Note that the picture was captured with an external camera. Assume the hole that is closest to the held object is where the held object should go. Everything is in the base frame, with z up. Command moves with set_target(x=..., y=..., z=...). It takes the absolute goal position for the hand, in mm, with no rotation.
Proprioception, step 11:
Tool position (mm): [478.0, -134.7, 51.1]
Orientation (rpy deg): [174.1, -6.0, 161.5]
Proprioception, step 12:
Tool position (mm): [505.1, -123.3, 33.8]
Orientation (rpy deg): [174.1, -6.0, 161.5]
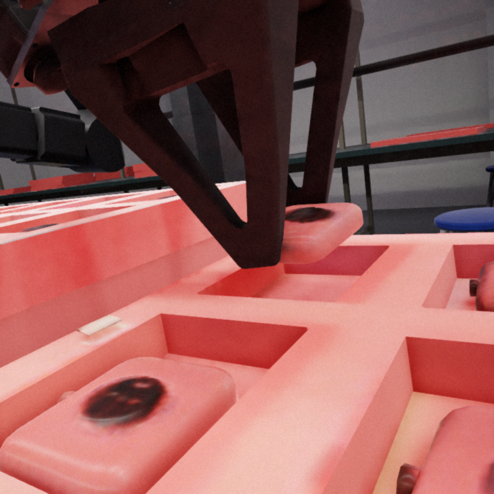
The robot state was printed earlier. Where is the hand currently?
[505.1, -123.3, 33.8]
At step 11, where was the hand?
[478.0, -134.7, 51.1]
